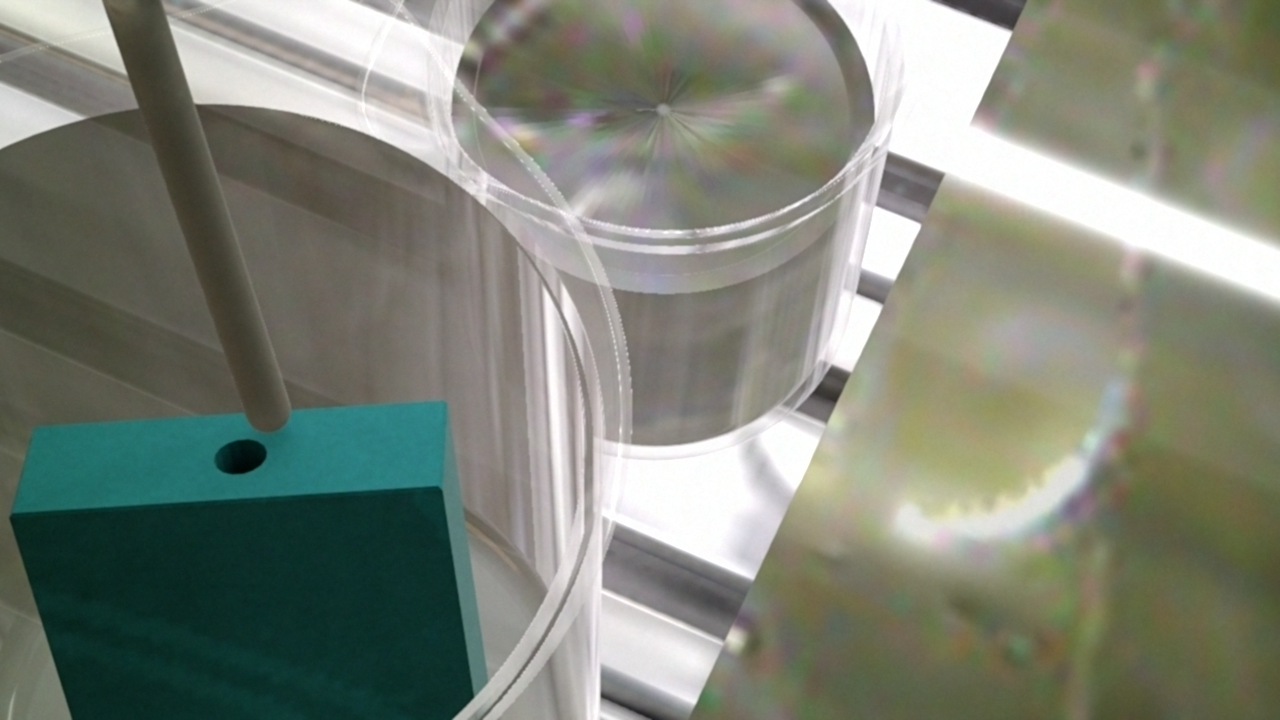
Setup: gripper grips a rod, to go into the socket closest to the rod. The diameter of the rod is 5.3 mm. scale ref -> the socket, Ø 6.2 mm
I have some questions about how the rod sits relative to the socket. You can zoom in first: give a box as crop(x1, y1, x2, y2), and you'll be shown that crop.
crop(130, 170, 460, 500)
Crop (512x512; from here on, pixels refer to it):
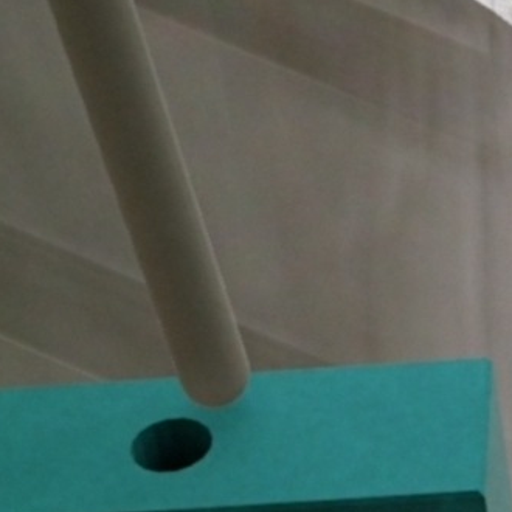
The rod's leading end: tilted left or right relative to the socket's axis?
right
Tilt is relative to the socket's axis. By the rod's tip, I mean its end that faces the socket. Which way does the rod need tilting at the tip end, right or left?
Left
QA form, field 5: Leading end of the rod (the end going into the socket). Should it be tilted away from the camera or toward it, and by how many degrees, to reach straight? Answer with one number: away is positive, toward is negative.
-12°
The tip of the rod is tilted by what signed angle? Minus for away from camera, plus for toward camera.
-12°
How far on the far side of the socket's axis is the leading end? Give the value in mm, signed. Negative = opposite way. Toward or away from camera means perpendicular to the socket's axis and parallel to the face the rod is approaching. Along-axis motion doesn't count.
3.2
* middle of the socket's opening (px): (171, 444)
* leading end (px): (220, 393)
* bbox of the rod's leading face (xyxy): [189, 368, 252, 418]
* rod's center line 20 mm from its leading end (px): (165, 226)
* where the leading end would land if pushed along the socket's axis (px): (223, 406)
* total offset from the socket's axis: 5.5 mm
